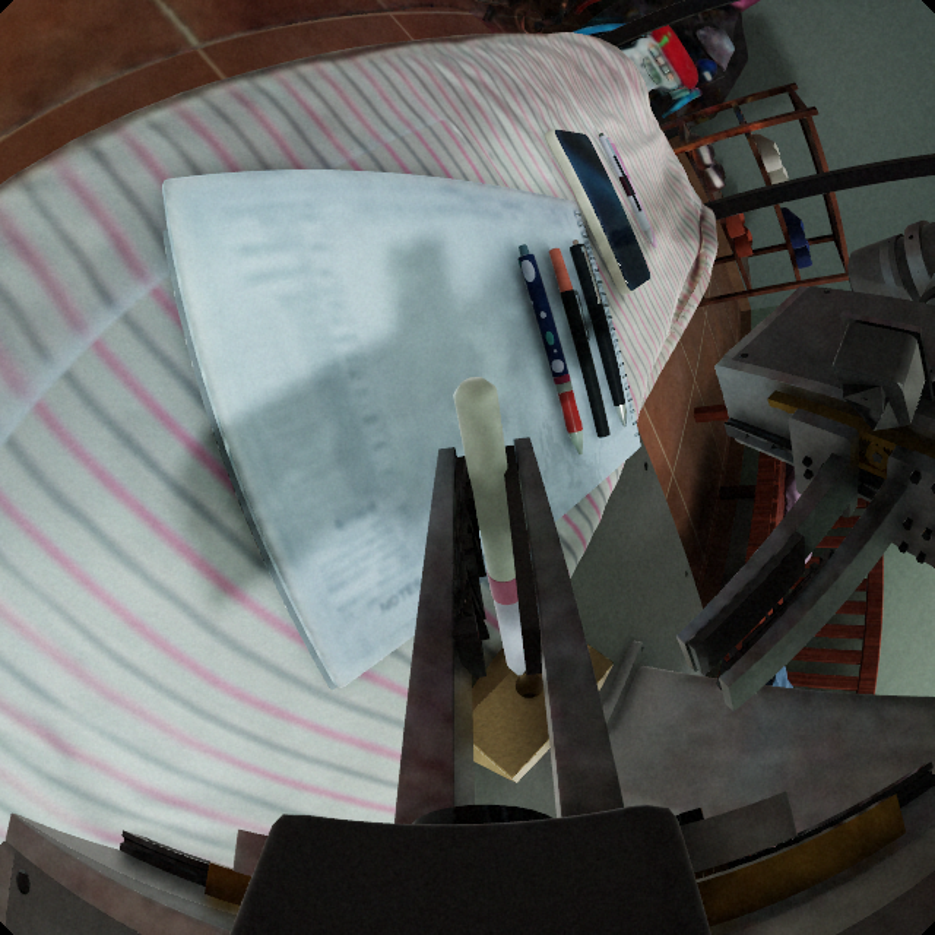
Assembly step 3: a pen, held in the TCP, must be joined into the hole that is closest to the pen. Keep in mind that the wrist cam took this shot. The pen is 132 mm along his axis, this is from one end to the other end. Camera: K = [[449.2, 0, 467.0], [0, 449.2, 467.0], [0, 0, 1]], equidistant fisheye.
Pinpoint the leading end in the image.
(519, 672)
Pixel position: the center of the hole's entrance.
(529, 685)
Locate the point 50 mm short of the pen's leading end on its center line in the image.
(510, 612)
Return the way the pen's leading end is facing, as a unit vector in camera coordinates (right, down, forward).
[0.15, 0.75, 0.65]
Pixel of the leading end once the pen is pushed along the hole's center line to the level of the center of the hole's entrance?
(520, 673)
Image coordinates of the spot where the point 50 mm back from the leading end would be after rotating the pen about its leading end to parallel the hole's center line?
(514, 628)
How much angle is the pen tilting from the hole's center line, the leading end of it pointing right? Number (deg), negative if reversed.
1
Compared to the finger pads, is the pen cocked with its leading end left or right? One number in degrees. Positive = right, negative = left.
0
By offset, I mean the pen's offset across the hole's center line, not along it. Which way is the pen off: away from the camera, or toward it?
away
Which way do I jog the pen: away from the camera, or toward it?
toward
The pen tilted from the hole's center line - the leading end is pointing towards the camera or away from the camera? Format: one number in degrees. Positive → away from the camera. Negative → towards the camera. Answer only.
-7
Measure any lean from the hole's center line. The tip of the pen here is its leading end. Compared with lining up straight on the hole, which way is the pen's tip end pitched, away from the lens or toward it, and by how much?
Toward the lens, 7°
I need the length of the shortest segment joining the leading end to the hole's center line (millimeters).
6.7 mm
